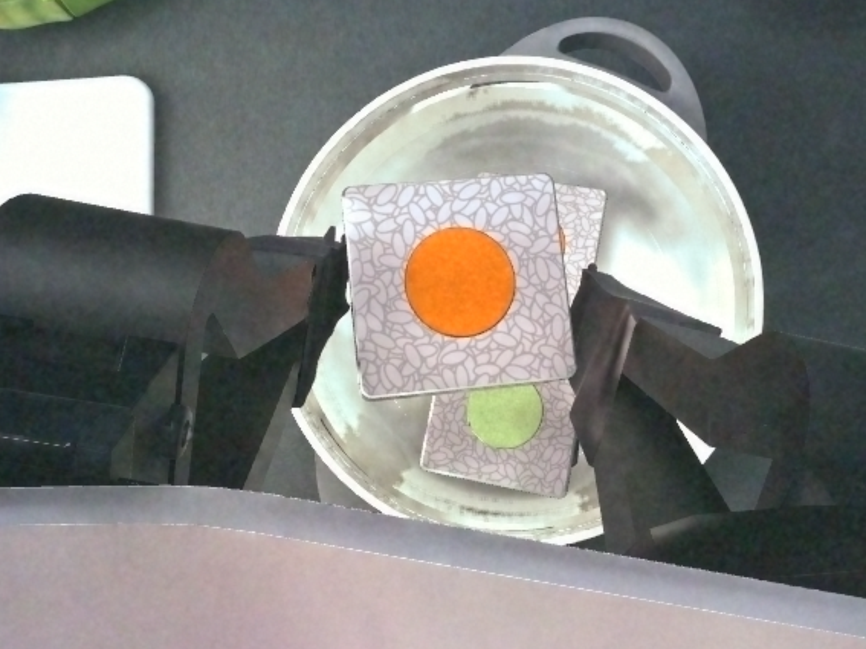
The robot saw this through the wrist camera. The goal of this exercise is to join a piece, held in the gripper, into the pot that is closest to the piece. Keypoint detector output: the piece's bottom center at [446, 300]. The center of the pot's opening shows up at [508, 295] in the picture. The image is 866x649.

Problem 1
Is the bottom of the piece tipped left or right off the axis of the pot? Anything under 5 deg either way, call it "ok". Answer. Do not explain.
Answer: Left

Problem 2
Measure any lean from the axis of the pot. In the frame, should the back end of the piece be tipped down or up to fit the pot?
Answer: down

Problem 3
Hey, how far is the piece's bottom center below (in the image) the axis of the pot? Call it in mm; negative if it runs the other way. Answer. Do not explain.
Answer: +4.4

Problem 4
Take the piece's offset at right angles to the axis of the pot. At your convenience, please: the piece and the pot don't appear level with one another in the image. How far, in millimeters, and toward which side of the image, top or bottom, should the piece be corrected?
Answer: Toward the top, 4.4 mm

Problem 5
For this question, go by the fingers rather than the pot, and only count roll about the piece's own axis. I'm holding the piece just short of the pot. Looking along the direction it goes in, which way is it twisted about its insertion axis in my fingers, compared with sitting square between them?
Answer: Counterclockwise

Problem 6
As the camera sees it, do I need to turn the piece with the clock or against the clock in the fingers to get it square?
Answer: with

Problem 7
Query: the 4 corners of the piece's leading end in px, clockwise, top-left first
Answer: [342, 217], [528, 202], [549, 383], [360, 404]

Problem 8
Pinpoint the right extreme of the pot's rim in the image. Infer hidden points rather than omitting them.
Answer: [755, 293]

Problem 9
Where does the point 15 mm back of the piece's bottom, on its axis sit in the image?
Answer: [456, 289]

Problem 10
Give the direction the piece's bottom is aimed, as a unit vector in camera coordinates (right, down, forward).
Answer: [-0.14, 0.13, 0.98]

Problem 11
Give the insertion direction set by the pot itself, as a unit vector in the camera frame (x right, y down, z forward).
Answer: [0.09, 0.10, 0.99]

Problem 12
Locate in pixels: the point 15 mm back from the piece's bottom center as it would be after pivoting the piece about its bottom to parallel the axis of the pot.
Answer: [436, 292]

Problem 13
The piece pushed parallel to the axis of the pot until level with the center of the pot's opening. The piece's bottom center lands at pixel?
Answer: [463, 314]

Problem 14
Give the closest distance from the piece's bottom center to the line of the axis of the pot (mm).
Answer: 11.4
